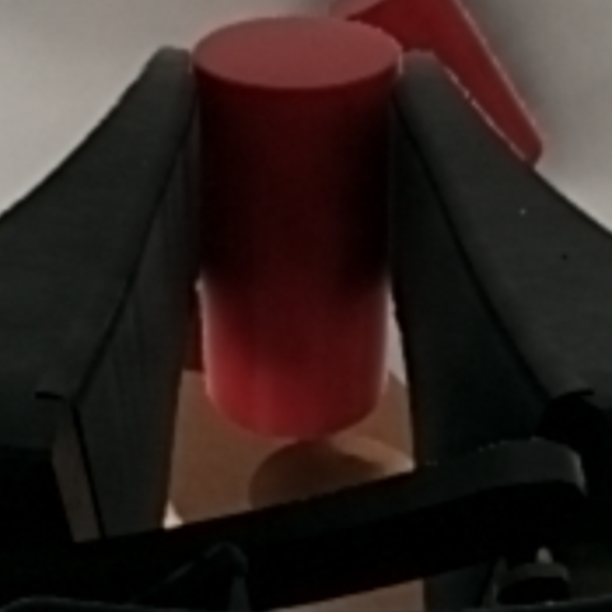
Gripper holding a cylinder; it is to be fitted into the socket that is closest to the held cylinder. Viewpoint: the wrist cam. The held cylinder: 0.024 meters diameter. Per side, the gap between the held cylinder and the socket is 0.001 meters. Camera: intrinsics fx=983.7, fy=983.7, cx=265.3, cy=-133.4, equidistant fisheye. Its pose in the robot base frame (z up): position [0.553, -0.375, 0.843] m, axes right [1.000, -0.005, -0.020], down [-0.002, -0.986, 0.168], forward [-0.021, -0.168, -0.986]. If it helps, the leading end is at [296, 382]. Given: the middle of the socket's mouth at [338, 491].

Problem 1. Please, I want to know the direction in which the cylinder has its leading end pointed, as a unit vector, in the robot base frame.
[0.01, -1.00, -0.01]
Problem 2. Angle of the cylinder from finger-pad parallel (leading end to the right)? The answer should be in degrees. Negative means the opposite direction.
1
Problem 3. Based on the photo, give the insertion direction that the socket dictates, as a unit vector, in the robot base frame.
[0.00, -1.00, 0.00]
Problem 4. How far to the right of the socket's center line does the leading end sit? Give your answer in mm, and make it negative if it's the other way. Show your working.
Leading end at [296, 382], socket at [338, 491]
Gap along the axis ≈ 22.3 mm
Pushed straight in, it lands at [294, 493]
Its miss has a component of 43.5 px to the left
Scale that way ≈ 6.9 px/mm
Offset = 43.5 / 6.9 = 6.3 mm
Answer: -6.3
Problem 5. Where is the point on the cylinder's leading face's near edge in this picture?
[292, 441]
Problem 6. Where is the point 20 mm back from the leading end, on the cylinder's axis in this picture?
[296, 262]
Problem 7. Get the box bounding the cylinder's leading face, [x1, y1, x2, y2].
[206, 330, 385, 441]
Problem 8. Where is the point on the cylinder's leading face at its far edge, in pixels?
[299, 330]
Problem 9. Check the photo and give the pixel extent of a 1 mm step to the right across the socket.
6.9
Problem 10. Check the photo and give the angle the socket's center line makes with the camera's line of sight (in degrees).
44
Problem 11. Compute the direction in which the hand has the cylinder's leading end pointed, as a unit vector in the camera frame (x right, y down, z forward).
[0.01, 0.98, 0.18]
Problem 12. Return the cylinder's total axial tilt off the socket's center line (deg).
1
